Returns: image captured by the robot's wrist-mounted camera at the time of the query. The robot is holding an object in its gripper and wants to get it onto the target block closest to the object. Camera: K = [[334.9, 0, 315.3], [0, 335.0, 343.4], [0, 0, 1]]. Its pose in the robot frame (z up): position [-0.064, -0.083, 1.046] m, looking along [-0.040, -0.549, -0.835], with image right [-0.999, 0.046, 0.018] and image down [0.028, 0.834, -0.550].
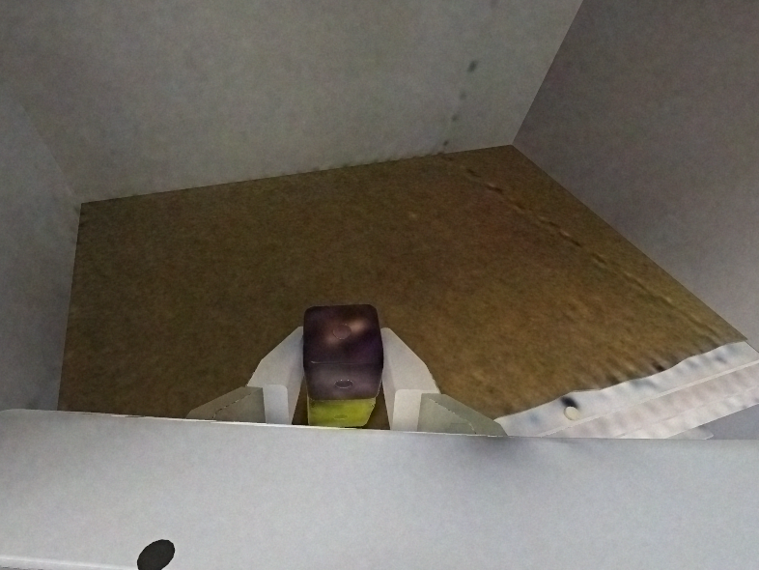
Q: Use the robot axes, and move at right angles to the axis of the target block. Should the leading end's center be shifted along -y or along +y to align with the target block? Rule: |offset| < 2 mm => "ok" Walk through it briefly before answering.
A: Move right ≈ -0.3 mm, along [-0.97, 0.23, 0.00]
Move to the far side ≈ -0.1 mm, along [-0.23, -0.97, 0.00]
y: -0.3 × 0.23 + -0.1 × -0.97 = 0.0 mm
Final answer: ok
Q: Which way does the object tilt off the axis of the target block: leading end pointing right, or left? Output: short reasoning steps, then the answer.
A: Leading end at [340, 372]
30 mm back along its center line: [341, 338]
If it were straight, that would be at [346, 341]
The difference has a component of 4.9 px left
At about 2.17 px/mm, that's 4.9 / 2.17 = 2.3 mm
Its rear end leans asin(2.3 / 30) = 4° that way, so its leading end points right
Final answer: Right
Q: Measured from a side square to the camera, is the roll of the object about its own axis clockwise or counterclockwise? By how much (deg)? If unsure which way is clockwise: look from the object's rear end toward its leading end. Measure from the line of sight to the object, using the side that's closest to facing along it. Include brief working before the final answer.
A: Across its leading end, its midline runs from [308, 373] to [373, 371]
Square to the camera, that would run from [308, 371] to [373, 373]
So it's rolled about 5° counterclockwise
Final answer: Counterclockwise, 5°
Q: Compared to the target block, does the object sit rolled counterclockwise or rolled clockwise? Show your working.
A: Across its leading end, its midline runs from [308, 373] to [373, 371]
Matched to the target block, that would run from [308, 374] to [373, 370]
So it's rolled about 2° clockwise
Final answer: Clockwise
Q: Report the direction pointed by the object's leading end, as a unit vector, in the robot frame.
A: [-0.06, 0.06, -1.00]
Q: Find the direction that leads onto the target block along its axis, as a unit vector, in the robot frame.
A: [0.00, 0.00, -1.00]
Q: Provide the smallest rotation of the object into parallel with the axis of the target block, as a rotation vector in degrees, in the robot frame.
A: [-3, -4, 0]
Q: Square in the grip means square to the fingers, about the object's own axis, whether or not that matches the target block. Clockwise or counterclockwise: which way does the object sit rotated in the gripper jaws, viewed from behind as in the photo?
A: Counterclockwise
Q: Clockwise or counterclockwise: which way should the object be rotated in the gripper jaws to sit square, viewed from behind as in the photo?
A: Clockwise
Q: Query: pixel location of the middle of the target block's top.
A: [340, 374]
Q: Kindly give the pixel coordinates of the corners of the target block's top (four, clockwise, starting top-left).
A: [308, 349], [366, 347], [375, 402], [310, 404]
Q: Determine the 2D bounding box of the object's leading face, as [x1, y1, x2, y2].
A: [308, 345, 377, 402]
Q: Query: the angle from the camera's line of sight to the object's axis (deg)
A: 32°
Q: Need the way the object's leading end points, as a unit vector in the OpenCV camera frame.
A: [0.05, 0.59, 0.80]
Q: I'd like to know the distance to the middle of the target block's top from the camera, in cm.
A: 18.3 cm
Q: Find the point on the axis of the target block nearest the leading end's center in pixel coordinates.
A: [340, 372]
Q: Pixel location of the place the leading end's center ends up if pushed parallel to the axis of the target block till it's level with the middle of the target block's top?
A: [340, 374]
